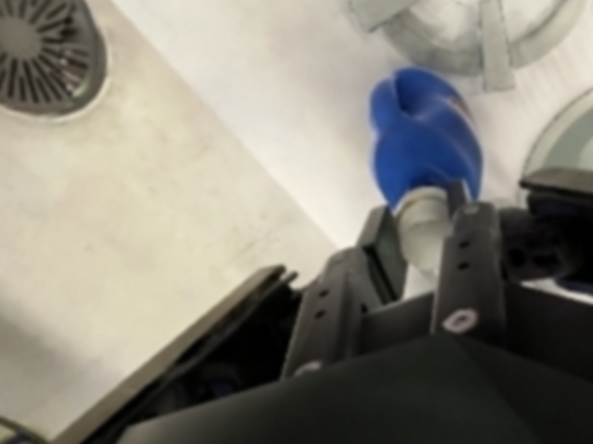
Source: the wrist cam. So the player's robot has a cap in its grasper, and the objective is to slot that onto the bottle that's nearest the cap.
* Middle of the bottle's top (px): x=427, y=204
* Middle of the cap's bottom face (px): x=428, y=216
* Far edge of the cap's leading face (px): x=428, y=246
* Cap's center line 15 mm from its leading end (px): x=428, y=234
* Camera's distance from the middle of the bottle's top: 19.4 cm
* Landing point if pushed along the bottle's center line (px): x=428, y=203
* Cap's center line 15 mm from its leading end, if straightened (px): x=428, y=237
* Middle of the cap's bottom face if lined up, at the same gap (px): x=427, y=217
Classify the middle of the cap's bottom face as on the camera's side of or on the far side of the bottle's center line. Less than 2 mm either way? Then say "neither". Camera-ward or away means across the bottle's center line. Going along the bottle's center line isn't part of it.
neither
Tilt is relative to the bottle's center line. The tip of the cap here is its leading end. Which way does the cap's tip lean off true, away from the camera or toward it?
Away
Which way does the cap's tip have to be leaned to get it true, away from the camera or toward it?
Toward
